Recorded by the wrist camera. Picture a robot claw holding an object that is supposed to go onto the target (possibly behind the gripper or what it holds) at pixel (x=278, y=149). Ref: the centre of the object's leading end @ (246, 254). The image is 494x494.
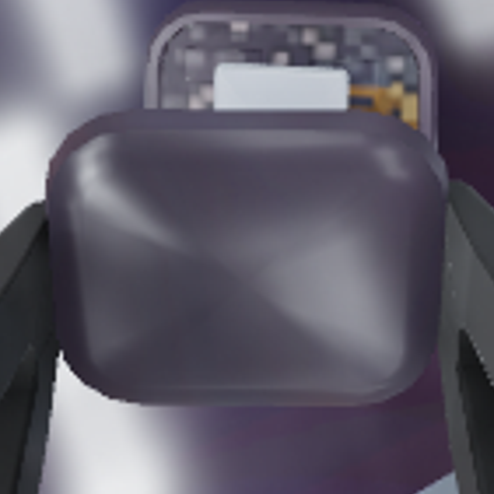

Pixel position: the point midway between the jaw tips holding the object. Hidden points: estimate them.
(247, 233)
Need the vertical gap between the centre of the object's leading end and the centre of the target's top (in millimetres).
38.7 mm
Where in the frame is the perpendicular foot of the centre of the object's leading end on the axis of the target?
(245, 258)
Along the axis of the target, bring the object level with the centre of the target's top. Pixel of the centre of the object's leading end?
(279, 146)
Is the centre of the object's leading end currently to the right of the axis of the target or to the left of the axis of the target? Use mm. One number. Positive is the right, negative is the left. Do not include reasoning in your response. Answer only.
0.0
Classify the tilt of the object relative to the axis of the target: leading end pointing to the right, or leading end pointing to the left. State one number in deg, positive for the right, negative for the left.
-10
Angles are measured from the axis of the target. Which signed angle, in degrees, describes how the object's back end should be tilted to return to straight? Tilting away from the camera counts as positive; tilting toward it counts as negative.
-12°
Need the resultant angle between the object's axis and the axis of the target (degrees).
16°
